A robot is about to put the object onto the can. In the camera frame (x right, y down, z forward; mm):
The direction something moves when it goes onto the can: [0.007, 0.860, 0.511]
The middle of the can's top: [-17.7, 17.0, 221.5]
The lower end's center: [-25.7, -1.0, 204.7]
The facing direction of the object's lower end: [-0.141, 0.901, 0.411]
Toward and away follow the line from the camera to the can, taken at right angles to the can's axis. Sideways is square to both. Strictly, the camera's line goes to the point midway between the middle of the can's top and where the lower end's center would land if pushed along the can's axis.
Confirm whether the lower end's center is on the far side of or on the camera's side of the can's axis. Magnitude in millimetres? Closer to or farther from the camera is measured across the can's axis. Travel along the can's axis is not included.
4.2 mm to the camera's side

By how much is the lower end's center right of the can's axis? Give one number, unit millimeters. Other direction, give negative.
-8.5

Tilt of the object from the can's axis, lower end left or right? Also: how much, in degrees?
9° left

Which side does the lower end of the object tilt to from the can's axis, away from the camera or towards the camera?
towards
